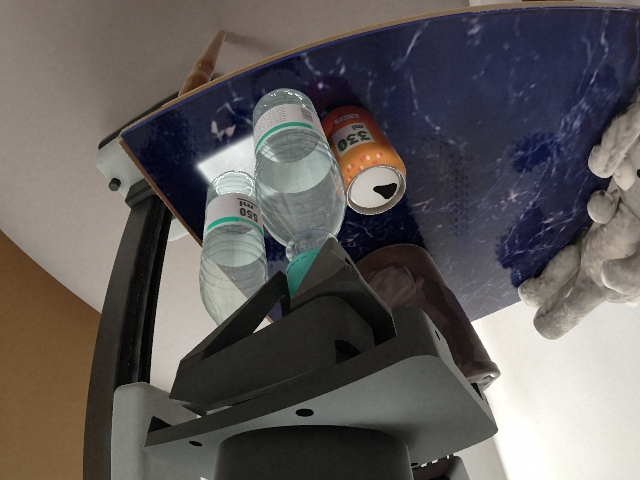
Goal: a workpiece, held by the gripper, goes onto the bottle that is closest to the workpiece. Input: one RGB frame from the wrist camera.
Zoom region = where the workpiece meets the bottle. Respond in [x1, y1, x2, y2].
[250, 190, 380, 320]
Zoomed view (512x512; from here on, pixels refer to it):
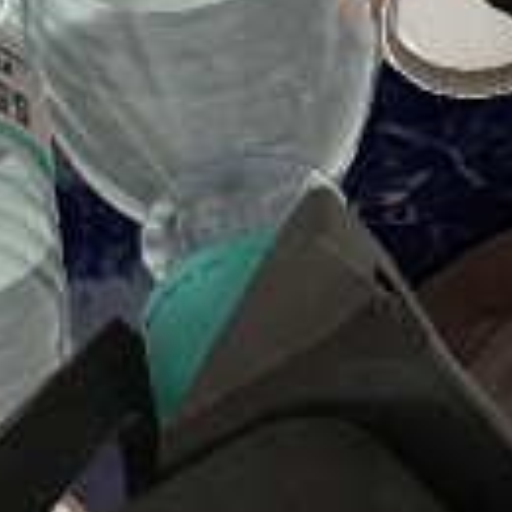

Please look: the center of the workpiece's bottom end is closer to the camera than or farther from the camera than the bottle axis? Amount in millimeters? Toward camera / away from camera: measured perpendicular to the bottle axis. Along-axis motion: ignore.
Closer, 13 mm

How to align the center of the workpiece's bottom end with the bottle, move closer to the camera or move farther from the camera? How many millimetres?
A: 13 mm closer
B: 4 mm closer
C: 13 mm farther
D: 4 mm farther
C

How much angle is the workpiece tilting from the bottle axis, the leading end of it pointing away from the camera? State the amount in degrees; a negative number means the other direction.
1

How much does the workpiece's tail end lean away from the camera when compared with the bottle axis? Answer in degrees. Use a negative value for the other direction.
-1
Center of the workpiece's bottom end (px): (259, 310)
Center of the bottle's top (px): (246, 237)
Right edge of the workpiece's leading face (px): (375, 284)
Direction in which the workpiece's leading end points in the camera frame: [-0.18, -0.71, 0.68]
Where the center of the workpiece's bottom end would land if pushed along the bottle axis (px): (231, 179)
